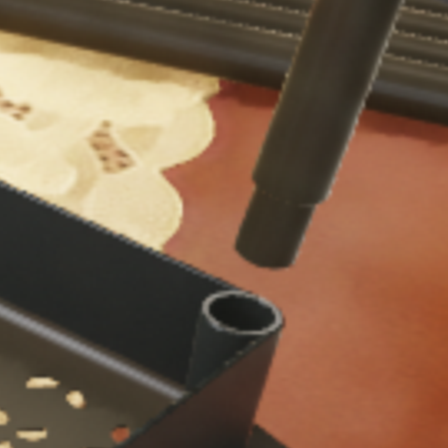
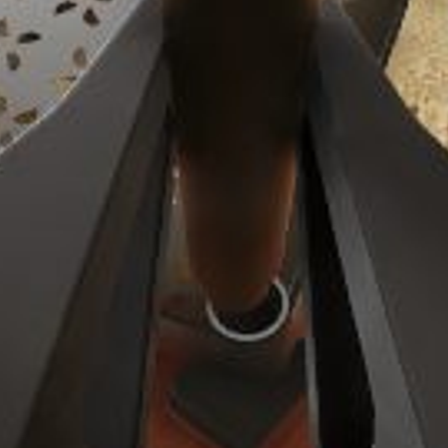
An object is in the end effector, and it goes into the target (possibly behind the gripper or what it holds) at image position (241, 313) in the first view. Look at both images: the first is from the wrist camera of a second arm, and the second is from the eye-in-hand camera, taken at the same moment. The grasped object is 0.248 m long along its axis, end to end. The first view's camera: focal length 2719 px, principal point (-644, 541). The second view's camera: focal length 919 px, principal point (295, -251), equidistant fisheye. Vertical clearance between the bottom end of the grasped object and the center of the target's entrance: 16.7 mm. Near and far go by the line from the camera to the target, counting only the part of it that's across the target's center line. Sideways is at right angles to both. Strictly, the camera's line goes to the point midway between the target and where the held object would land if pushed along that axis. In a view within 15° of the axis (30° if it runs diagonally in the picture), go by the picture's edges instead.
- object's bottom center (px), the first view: (263, 254)
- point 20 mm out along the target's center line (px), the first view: (260, 236)
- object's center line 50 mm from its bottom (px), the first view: (341, 48)
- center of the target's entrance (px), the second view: (247, 303)
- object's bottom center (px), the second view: (234, 280)
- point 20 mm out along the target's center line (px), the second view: (241, 267)
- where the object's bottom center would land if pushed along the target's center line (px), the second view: (239, 310)
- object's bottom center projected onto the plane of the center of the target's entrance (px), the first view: (247, 318)

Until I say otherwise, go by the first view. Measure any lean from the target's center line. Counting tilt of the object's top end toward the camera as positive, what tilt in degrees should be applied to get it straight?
4°

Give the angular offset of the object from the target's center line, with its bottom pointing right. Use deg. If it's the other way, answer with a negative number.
-6

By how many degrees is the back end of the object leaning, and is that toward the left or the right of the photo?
6°, toward the right.

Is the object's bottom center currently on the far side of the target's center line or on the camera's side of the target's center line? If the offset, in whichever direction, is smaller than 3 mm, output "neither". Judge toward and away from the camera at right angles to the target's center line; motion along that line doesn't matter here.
neither

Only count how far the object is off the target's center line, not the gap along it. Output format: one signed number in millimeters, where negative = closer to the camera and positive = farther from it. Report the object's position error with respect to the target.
-1.6

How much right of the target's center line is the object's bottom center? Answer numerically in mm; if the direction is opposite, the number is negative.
1.5

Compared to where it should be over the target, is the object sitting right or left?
right

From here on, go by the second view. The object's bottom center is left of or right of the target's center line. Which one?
left
